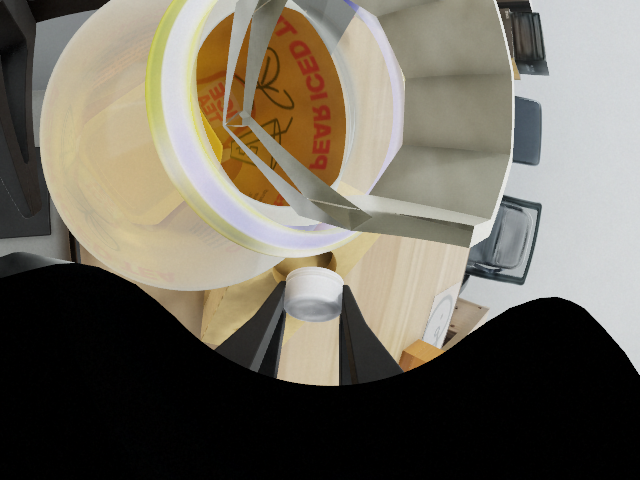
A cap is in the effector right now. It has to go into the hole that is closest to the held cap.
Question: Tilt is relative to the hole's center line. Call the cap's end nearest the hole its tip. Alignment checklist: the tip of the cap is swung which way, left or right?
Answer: right

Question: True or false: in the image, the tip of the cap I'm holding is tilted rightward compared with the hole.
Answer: True

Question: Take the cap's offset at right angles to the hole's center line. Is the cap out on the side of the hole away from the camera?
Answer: Yes

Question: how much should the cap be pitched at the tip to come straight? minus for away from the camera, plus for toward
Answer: -8.6°

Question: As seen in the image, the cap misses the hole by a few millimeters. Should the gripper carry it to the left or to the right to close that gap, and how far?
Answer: To the left, 3 mm

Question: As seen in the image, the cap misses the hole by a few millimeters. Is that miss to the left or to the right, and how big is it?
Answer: To the right, 3 mm
